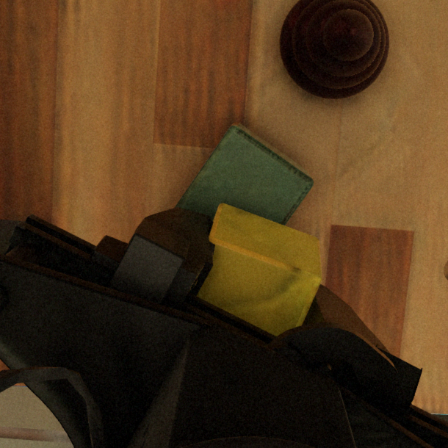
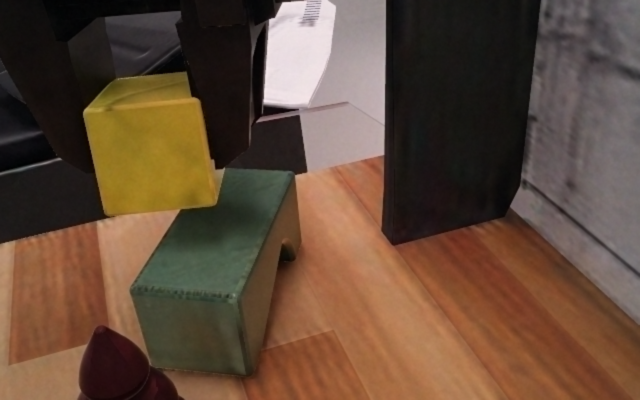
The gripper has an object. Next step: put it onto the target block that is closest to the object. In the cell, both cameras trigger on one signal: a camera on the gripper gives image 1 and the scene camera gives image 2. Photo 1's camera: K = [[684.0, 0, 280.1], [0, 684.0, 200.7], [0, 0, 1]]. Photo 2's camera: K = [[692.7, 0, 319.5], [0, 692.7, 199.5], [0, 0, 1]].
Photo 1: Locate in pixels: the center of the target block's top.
(214, 239)
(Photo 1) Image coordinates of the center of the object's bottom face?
(251, 265)
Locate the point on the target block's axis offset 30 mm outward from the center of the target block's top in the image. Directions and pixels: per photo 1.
(206, 265)
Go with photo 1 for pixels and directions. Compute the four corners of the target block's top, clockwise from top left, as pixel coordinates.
(232, 123), (316, 182), (196, 349), (113, 295)
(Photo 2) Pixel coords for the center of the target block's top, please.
(220, 222)
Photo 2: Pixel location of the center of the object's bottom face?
(170, 189)
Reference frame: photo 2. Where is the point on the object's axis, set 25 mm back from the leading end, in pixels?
(152, 101)
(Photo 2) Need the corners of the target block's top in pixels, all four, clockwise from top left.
(206, 165), (295, 168), (238, 298), (125, 288)
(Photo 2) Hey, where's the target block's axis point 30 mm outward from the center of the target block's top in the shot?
(203, 126)
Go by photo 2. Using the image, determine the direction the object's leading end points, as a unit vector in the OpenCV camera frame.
[0.09, 0.90, 0.42]
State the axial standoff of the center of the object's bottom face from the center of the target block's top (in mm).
12 mm
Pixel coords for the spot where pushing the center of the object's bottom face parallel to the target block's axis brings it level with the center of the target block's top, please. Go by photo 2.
(177, 224)
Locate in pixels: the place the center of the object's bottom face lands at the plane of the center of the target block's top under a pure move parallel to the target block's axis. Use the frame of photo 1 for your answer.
(252, 255)
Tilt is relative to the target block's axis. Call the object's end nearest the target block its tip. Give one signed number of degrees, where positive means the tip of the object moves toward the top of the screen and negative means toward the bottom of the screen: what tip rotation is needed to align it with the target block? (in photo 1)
-8
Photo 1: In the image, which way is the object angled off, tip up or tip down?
Tip up
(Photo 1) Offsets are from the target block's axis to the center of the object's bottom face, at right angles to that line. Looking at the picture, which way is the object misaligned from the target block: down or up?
Down
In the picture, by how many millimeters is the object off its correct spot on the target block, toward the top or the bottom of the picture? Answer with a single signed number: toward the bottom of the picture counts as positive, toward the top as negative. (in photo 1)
+5 mm
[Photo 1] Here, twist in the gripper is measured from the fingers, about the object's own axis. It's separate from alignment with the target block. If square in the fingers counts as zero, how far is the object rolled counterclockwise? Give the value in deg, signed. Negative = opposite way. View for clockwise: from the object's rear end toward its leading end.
+8
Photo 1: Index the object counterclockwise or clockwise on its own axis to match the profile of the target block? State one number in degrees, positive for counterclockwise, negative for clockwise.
-14
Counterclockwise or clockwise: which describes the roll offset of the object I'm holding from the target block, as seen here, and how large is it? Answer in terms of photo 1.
Counterclockwise, 14°.
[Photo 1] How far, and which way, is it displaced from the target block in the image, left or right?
11 mm right
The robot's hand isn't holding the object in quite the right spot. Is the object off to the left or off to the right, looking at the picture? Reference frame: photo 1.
It's off to the right.
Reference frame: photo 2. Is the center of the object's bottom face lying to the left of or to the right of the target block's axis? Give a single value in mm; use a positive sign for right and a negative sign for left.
-12
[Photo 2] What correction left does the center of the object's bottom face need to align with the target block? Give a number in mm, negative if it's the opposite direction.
-12
